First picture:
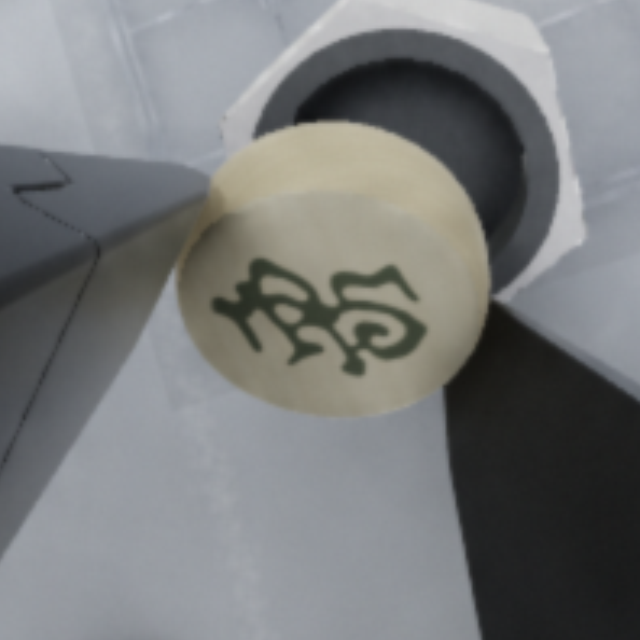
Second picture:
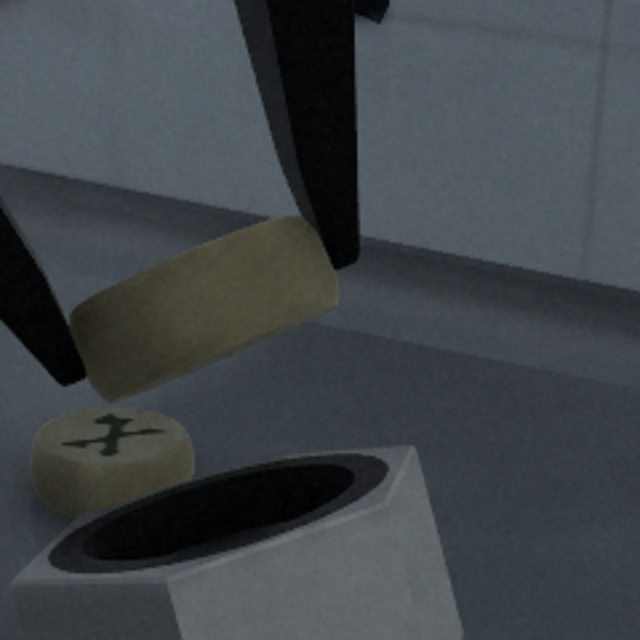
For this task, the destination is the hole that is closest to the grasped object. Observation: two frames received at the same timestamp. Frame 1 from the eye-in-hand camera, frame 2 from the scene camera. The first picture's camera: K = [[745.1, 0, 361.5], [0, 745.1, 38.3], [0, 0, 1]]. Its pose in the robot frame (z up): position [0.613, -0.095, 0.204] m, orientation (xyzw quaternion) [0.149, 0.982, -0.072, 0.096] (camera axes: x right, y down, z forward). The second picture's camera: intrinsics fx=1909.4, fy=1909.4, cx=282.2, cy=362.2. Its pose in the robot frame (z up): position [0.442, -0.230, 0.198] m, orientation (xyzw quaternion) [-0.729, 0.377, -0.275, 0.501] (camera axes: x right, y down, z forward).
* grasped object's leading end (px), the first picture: [338, 235]
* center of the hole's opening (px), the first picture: [400, 180]
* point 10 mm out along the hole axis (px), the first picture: [397, 209]
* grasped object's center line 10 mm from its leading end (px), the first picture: [330, 292]
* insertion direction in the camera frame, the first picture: [0.10, -0.21, 0.97]
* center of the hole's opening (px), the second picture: [218, 510]
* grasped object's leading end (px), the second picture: [224, 354]
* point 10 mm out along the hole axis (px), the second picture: [199, 439]
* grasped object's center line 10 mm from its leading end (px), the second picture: [194, 286]
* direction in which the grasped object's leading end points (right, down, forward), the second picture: [0.40, 0.92, -0.02]
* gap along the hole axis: 19.8 mm
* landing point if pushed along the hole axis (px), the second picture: [261, 493]
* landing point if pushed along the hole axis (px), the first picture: [356, 174]

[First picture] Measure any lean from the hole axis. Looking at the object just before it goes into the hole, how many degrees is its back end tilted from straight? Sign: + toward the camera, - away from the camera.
-12°

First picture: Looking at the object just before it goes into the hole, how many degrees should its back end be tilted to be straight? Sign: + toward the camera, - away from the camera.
+12°

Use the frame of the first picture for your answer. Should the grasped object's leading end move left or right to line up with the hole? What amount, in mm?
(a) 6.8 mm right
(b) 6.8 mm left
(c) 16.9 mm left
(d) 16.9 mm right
a

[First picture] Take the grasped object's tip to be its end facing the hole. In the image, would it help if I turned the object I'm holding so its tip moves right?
Yes

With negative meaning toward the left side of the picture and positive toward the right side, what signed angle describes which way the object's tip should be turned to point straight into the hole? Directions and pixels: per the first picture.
+4°

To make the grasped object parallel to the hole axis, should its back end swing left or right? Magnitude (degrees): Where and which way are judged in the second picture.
right, 8°

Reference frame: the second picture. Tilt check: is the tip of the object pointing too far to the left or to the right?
right
